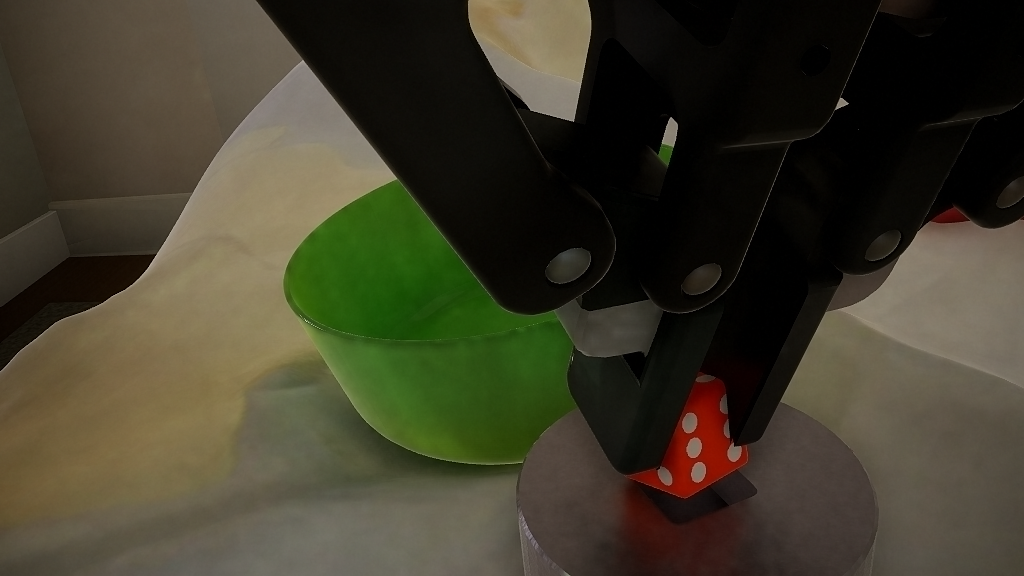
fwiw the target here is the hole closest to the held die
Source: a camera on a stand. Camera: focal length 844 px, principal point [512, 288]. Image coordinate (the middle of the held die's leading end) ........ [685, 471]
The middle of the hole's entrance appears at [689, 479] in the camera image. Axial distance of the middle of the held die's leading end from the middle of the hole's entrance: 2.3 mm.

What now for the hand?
Swing the held die's top 10° to the right and 13° toward the viewer, pivoting on its leading end. Turn it 14° clockwise, as seen from its top. Shift the held die 1 mm to the right and 1 mm away from the viewer. Then guide it straight in.

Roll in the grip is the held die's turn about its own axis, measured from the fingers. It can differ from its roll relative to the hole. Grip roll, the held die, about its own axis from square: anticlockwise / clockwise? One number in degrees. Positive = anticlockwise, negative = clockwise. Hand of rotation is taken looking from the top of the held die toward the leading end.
13

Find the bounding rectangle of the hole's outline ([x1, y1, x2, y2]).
[621, 437, 761, 527]

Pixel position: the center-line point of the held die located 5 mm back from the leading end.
[680, 443]

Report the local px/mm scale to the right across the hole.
6.1

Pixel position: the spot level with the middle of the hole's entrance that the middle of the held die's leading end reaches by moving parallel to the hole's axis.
[685, 482]
